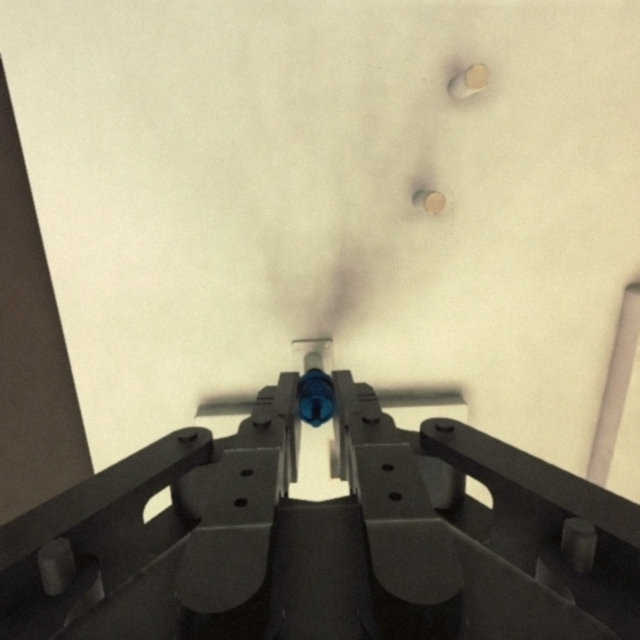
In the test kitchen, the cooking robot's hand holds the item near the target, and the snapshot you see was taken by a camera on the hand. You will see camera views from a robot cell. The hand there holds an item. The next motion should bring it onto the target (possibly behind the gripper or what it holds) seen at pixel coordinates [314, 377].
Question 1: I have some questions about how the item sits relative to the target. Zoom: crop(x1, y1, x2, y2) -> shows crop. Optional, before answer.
crop(260, 340, 360, 440)
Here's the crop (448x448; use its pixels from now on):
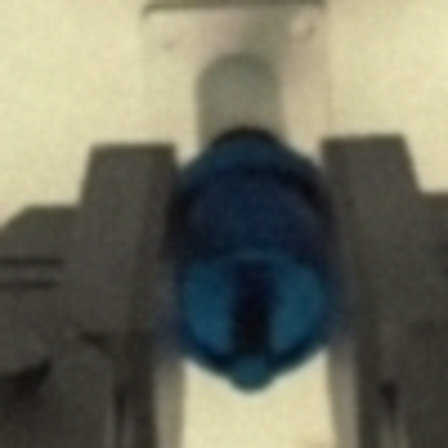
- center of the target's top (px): (245, 166)
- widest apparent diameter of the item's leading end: 166 px
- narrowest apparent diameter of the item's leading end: 132 px
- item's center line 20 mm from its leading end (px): (253, 359)
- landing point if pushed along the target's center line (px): (250, 186)
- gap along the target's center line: 3.1 mm
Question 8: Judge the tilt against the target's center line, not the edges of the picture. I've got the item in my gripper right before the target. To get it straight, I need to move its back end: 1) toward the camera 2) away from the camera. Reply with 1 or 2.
1
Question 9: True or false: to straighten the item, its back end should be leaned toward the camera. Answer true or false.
true
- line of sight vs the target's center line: 26.1°
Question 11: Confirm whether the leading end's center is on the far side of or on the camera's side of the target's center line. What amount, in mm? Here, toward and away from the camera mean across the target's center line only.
far side, 2.0 mm
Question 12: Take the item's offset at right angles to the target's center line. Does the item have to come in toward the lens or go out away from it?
in
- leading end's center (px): (251, 203)
